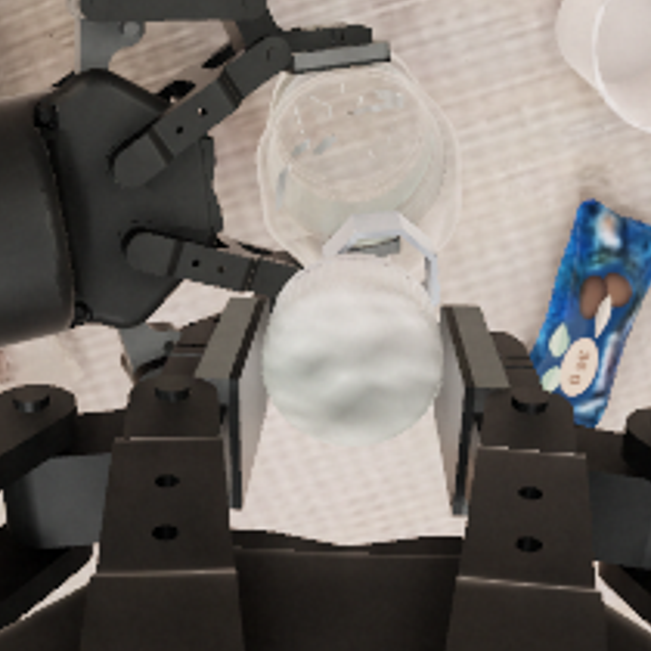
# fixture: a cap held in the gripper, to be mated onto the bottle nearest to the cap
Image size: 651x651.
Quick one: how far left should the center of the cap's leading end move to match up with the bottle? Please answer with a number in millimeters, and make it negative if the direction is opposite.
-7
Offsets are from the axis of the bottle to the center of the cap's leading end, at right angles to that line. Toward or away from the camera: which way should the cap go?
Away from the camera
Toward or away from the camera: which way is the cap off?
Toward the camera
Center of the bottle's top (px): (382, 284)
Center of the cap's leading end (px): (353, 332)
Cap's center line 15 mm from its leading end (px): (352, 366)
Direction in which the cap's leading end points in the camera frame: [0.00, -0.27, 0.96]
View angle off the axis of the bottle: 22.0°
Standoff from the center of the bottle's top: 25 mm
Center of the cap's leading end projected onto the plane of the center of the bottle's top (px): (348, 282)
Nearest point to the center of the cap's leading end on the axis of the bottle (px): (392, 334)
